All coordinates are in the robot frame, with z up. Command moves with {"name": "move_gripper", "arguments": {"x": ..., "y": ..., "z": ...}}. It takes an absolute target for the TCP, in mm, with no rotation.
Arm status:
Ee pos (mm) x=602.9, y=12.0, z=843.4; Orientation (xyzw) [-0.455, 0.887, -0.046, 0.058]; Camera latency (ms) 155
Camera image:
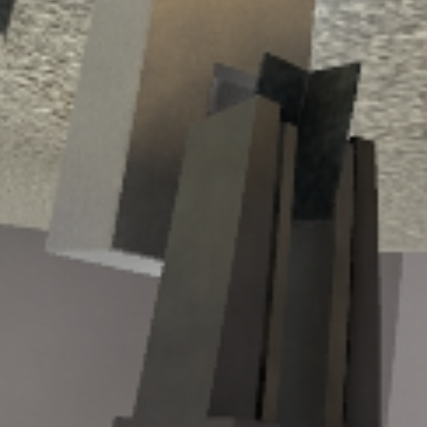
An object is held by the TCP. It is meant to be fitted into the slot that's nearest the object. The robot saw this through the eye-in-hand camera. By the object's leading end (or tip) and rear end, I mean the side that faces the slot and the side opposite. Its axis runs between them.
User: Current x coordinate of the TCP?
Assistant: 602.9
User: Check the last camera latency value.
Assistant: 155 ms
